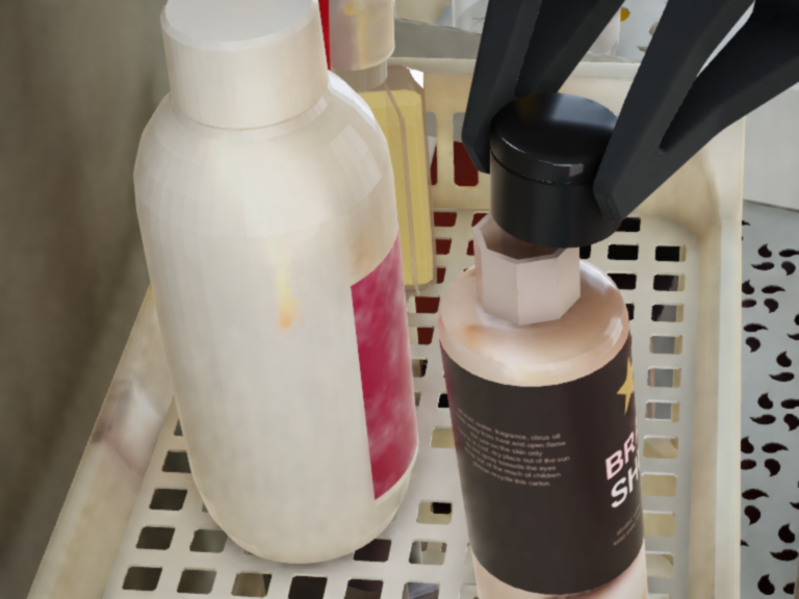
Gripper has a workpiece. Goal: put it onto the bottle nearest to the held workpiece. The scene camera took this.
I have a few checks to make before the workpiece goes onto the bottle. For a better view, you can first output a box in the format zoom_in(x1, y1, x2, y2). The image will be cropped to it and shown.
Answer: zoom_in(430, 30, 690, 290)
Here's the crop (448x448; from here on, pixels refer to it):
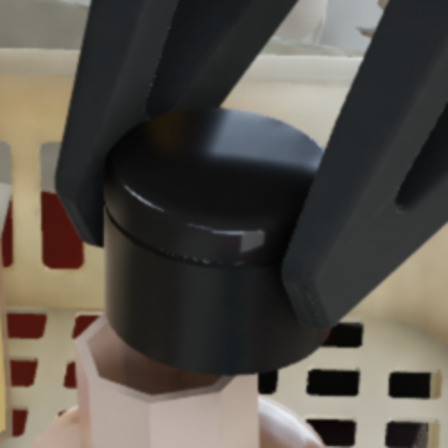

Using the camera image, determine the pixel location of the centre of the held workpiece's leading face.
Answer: (218, 309)

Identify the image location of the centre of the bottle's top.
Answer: (165, 347)

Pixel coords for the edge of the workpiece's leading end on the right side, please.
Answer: (333, 314)

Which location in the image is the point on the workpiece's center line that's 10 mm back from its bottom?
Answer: (224, 236)

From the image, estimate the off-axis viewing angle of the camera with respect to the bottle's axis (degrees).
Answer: 53

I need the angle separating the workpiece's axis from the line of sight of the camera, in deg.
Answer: 56

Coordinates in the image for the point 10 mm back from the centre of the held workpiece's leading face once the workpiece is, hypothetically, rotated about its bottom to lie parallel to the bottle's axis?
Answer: (216, 237)

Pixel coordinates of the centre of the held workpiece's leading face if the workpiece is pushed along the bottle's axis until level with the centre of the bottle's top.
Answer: (219, 369)

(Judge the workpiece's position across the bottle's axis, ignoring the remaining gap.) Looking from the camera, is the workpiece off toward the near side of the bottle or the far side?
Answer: Near side

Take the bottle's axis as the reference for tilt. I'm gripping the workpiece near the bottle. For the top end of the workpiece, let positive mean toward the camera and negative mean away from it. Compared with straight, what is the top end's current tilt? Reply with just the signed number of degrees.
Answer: -2

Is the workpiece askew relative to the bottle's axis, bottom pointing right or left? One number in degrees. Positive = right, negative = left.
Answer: -6

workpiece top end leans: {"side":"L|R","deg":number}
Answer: {"side":"R","deg":6}
